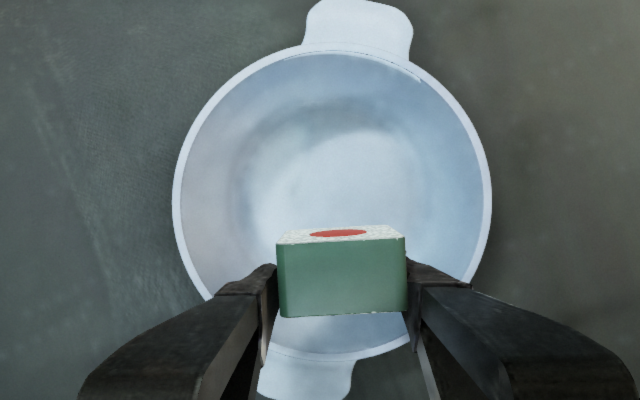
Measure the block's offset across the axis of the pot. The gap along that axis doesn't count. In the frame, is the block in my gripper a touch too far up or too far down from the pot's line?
down
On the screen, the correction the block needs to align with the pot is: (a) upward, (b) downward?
(a) upward
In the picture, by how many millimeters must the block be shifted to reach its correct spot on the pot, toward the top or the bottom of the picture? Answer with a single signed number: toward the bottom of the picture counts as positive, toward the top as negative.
-18.5 mm
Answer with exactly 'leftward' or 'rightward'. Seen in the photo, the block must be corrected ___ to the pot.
leftward
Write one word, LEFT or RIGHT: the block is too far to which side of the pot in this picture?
RIGHT
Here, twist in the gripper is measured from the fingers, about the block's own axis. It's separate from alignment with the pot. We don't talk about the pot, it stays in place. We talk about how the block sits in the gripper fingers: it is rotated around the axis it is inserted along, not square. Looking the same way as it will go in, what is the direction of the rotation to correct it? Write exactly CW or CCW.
CW
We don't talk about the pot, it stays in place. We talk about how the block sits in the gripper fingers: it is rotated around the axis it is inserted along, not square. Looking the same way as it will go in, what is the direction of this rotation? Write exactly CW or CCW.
CCW
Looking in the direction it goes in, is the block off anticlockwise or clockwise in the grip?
anticlockwise
